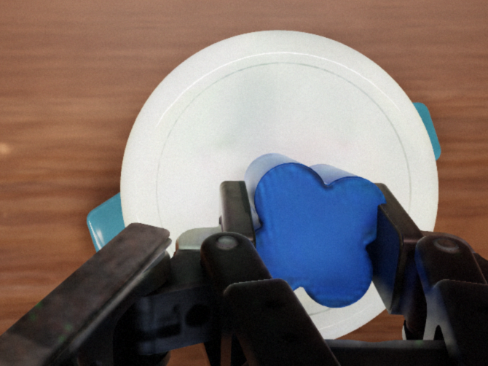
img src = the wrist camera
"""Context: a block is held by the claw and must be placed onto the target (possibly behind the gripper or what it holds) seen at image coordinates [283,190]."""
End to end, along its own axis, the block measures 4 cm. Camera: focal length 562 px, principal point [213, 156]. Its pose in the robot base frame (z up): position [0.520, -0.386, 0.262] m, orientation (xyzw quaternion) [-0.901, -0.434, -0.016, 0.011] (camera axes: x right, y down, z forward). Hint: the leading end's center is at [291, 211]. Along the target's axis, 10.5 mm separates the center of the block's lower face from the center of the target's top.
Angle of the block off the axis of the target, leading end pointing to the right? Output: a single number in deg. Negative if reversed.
1

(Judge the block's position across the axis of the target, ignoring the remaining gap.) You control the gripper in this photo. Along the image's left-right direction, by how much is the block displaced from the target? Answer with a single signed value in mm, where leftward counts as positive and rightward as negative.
-0.9 mm

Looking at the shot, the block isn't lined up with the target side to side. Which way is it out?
Right

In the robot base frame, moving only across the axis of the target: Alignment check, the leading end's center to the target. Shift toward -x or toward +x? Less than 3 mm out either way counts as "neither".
-x

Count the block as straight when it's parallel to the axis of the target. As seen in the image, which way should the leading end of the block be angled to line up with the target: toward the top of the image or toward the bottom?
bottom

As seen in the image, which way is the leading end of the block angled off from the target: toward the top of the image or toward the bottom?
top

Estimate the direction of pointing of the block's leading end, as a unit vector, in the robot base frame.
[-0.05, 0.06, -1.00]

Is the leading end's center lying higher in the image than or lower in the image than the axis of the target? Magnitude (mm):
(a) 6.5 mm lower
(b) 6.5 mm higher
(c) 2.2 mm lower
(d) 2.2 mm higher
a

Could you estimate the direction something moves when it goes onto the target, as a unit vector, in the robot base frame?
[0.00, 0.00, -1.00]

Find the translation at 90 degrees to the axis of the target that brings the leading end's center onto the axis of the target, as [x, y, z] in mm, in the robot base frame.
[-5.6, 3.3, 0.0]
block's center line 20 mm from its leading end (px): [301, 222]
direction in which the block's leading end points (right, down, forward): [-0.02, -0.07, 1.00]
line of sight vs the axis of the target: 10°
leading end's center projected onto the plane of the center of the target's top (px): [285, 208]
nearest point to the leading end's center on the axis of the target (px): [288, 192]
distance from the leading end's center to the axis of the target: 6.5 mm
